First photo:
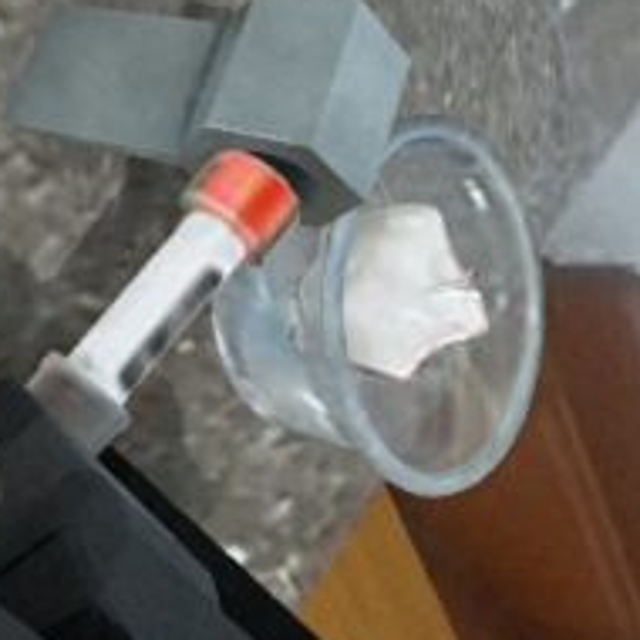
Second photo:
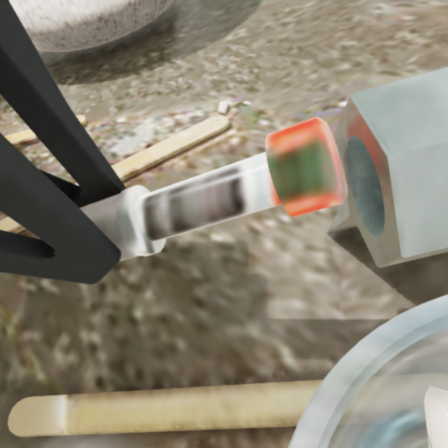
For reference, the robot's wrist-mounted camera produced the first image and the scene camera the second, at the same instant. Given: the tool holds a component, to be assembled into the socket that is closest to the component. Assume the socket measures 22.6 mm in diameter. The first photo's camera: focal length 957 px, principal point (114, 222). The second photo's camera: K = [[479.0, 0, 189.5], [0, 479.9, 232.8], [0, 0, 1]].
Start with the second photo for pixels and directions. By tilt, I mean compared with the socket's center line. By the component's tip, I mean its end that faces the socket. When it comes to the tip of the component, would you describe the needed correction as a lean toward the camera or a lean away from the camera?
Away

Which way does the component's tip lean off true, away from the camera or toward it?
Toward

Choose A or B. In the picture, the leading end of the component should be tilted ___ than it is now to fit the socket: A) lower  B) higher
A

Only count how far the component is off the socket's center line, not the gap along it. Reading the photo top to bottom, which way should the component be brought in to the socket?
Toward the bottom

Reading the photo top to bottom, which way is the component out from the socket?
Toward the top
